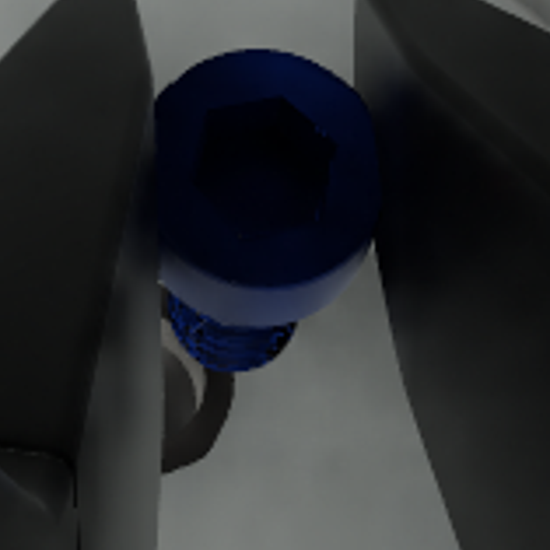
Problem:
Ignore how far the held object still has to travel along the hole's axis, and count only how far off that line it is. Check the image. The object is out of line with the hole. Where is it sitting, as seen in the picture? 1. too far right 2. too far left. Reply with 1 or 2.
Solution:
1
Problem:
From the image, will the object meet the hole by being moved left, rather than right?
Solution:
Yes
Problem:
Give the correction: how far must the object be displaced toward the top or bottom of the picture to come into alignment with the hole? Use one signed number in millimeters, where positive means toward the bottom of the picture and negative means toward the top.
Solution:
+1.9 mm
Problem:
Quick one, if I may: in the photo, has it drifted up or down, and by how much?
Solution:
Up, 1.9 mm
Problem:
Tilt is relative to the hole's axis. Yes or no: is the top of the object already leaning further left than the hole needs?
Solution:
yes
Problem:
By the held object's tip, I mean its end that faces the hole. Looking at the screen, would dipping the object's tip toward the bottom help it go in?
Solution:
No
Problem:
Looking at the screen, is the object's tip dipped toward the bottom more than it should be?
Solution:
Yes
